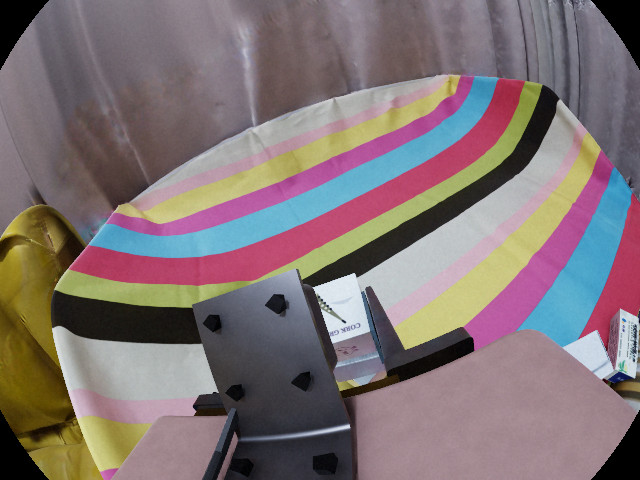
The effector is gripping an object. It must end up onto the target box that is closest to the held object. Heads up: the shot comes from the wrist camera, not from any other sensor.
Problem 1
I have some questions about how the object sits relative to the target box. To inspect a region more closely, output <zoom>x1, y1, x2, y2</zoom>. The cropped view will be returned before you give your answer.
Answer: <zoom>280, 250, 410, 380</zoom>
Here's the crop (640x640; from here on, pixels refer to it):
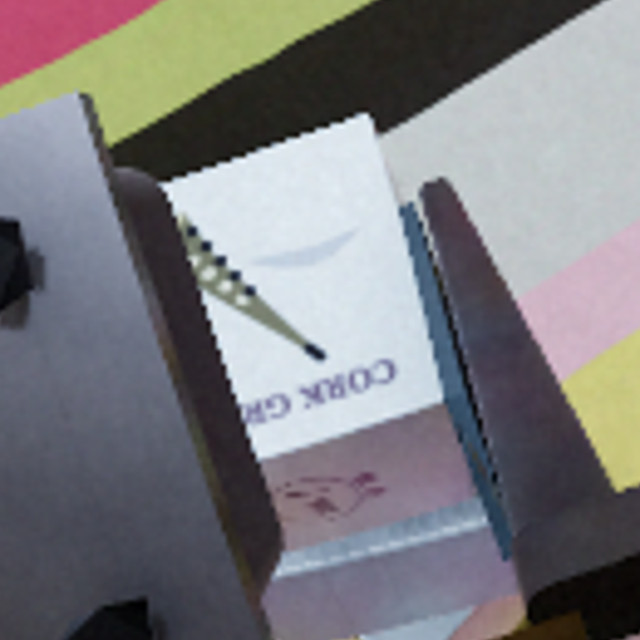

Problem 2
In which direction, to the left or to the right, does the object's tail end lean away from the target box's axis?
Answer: Left

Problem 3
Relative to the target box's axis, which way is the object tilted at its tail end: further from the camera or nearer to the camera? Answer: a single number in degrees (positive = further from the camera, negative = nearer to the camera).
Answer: -7

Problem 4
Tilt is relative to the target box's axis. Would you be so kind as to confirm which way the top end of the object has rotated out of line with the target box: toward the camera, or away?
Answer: Toward

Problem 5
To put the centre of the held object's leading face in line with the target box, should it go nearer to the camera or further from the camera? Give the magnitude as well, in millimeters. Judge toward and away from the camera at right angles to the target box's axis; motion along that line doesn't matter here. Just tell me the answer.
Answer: 0 mm

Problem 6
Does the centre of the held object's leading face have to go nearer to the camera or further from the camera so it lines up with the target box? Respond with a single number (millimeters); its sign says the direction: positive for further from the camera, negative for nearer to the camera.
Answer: 0

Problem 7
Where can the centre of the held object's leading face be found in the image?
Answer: (331, 407)

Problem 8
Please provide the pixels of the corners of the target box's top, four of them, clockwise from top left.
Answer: (193, 330), (438, 264), (512, 517), (227, 588)

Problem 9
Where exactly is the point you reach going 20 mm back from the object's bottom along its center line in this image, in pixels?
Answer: (294, 357)

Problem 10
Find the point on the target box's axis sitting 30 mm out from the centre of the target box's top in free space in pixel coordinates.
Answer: (297, 312)

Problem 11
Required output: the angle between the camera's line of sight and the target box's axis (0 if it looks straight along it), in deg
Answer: 30

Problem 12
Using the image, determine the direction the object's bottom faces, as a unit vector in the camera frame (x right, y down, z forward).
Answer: [0.33, 0.63, 0.70]

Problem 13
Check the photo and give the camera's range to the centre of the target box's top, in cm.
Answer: 18.4 cm

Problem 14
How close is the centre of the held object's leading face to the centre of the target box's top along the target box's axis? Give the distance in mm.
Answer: 5 mm

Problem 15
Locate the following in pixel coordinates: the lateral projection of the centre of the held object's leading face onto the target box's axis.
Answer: (334, 403)

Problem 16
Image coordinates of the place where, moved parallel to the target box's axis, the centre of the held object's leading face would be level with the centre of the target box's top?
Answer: (338, 423)
